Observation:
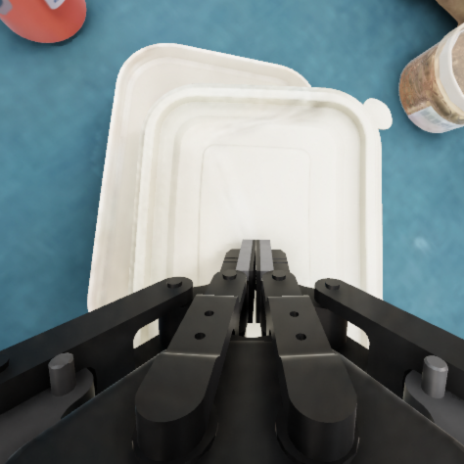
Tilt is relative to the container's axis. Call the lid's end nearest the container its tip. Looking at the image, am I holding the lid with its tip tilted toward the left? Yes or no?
No
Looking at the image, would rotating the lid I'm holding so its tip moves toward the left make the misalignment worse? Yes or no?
No
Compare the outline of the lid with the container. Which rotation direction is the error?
Counterclockwise
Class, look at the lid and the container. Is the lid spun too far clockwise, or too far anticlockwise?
anticlockwise
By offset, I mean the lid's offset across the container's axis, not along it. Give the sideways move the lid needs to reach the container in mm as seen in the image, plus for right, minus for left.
-19.8 mm
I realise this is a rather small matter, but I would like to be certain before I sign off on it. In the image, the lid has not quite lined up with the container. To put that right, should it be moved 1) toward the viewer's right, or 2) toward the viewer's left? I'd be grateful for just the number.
2
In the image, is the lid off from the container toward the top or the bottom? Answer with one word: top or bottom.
bottom
